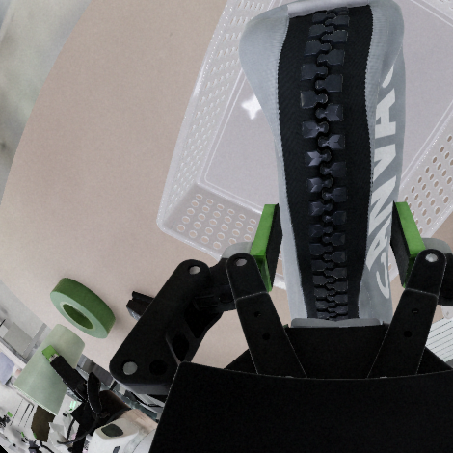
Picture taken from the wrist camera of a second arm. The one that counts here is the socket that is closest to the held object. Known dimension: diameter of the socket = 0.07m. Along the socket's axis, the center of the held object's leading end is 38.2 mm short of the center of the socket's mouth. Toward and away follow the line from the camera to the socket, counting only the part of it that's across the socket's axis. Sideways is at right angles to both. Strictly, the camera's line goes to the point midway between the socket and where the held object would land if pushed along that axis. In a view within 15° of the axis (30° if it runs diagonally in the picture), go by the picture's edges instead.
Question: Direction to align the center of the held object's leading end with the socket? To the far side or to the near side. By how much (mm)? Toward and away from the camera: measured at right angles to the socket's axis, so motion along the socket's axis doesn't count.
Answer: Can't tell exactly from this view: probably between 30.0 mm to the near side and 3.0 mm to the near side. A closer look or another angle would help.
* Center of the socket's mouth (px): (77, 316)
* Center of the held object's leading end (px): (70, 334)
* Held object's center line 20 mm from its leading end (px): (66, 342)
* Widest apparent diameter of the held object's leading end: 36 px
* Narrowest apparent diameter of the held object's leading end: 8 px
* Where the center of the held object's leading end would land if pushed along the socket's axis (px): (79, 320)
